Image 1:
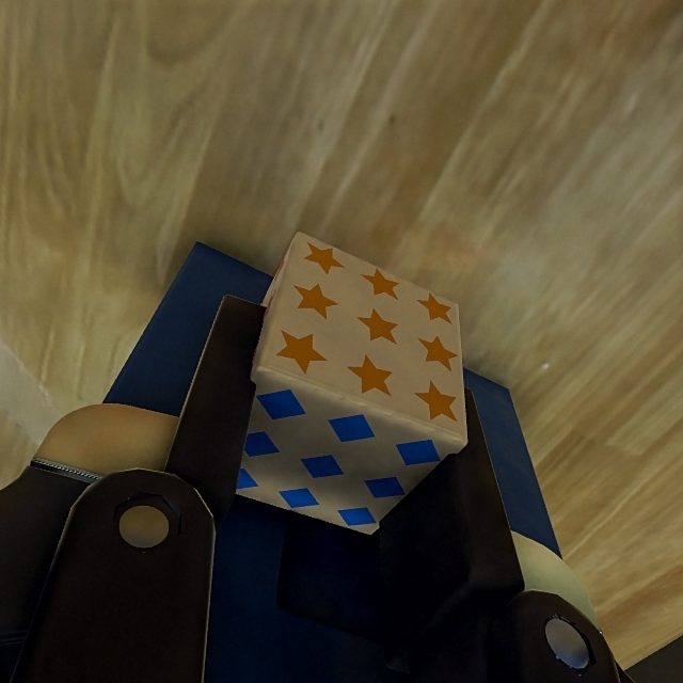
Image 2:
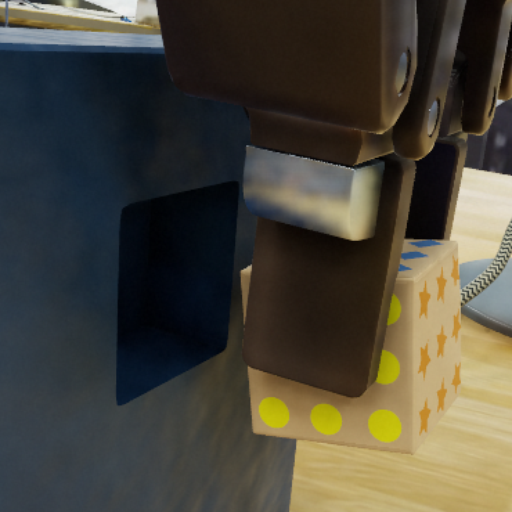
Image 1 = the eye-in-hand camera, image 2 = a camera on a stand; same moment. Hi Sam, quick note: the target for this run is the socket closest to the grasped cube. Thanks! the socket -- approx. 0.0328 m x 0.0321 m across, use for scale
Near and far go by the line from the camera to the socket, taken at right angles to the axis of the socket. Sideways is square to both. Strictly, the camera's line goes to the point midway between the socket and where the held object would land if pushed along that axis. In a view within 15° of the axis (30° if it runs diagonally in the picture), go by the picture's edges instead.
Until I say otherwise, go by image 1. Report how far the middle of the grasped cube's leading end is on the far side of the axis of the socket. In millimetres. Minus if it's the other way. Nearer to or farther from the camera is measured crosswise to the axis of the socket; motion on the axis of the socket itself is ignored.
0.5
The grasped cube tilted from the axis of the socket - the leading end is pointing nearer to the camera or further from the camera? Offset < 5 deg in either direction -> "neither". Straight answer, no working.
further
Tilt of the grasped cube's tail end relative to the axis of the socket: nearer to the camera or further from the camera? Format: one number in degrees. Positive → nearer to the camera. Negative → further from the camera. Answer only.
9
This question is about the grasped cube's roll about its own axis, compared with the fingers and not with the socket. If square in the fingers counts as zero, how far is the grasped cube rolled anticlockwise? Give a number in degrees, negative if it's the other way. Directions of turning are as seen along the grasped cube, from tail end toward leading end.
0
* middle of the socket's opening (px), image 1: (369, 550)
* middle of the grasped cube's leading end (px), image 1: (299, 438)
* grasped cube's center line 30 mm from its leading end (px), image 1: (377, 330)
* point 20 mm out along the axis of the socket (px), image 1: (430, 485)
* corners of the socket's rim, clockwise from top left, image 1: (296, 452), (436, 508), (456, 667), (273, 609)
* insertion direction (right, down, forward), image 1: [-0.47, 0.71, 0.52]
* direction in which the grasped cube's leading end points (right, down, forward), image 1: [-0.42, 0.63, 0.65]
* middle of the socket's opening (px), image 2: (181, 287)
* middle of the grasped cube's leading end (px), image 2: (279, 328)
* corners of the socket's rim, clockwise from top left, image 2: (120, 205), (240, 179), (227, 349), (113, 410)
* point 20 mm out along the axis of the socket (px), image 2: (288, 315)
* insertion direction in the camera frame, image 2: [-0.91, -0.24, 0.35]
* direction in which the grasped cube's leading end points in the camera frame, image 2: [-0.93, -0.07, 0.37]
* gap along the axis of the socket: 8.9 mm
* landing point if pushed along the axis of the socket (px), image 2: (237, 317)
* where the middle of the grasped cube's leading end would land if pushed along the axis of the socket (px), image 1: (278, 468)
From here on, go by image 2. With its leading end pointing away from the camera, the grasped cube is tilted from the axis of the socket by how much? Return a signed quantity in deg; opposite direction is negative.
1
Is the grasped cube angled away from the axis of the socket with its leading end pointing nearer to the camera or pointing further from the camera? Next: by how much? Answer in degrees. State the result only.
further, 1 deg
